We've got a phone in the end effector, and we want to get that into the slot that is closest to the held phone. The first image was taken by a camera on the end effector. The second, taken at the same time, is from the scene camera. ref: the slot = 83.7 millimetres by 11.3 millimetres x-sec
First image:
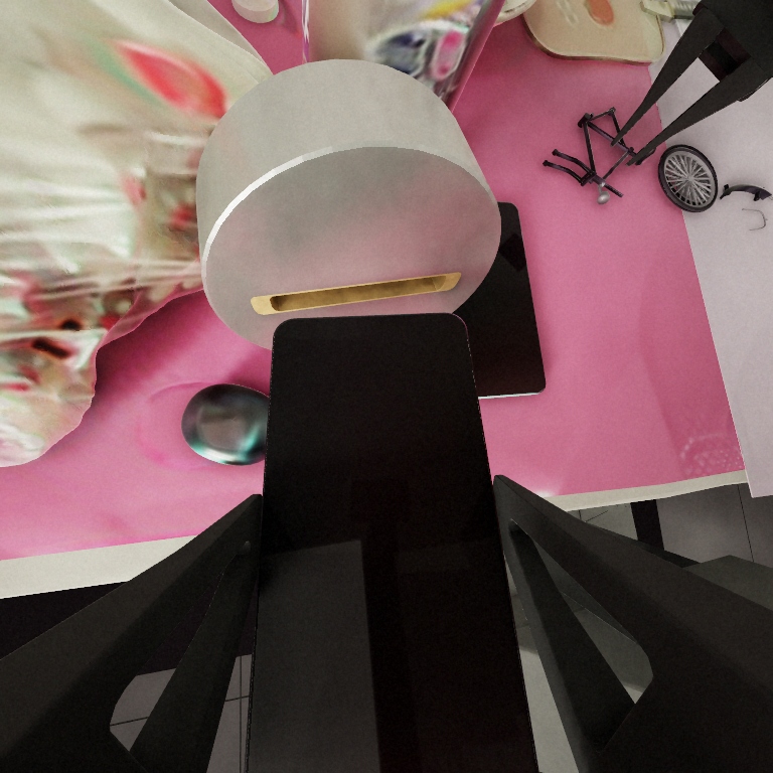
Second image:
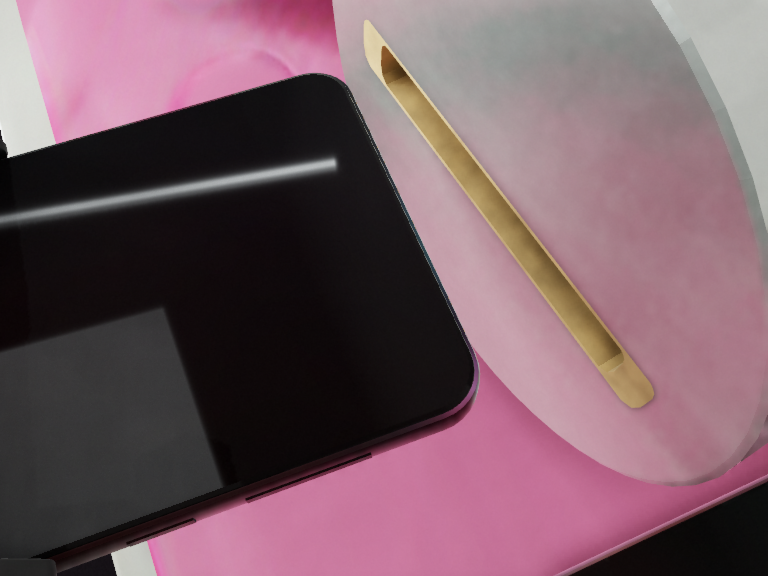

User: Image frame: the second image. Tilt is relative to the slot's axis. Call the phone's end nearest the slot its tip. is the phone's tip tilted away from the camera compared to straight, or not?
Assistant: no

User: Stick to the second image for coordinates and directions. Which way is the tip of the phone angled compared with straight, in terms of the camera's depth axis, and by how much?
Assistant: Toward the camera, 6°

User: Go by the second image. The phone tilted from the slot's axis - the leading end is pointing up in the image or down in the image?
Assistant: Down

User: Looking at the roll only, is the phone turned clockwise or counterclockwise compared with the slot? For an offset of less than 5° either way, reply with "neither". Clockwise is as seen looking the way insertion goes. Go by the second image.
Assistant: Counterclockwise

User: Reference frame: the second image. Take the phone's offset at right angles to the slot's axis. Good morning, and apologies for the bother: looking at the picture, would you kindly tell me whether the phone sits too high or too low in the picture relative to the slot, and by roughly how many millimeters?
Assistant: Too high, by 3.9 mm

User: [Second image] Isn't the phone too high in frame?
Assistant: Yes

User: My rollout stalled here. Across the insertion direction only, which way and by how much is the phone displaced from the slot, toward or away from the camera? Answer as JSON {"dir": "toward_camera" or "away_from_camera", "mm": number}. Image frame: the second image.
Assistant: {"dir": "toward_camera", "mm": 5.9}
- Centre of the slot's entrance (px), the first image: [363, 293]
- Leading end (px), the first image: [371, 318]
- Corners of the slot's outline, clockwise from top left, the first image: [268, 296], [447, 274], [440, 289], [273, 312]
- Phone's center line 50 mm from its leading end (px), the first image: [376, 433]
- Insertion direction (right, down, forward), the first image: [-0.25, -0.92, 0.31]
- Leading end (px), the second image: [408, 216]
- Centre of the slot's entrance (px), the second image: [486, 198]
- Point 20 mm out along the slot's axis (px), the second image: [403, 241]
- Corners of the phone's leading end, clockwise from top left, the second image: [346, 73], [489, 376], [484, 394], [349, 100]
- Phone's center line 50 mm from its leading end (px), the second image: [145, 299]
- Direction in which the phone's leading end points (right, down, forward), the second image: [0.94, -0.31, 0.13]
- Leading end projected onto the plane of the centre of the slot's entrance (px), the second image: [489, 174]
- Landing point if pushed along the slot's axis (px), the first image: [361, 283]

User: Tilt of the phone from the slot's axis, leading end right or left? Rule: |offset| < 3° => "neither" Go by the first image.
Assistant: Right

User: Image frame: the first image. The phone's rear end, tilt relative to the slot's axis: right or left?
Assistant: Left
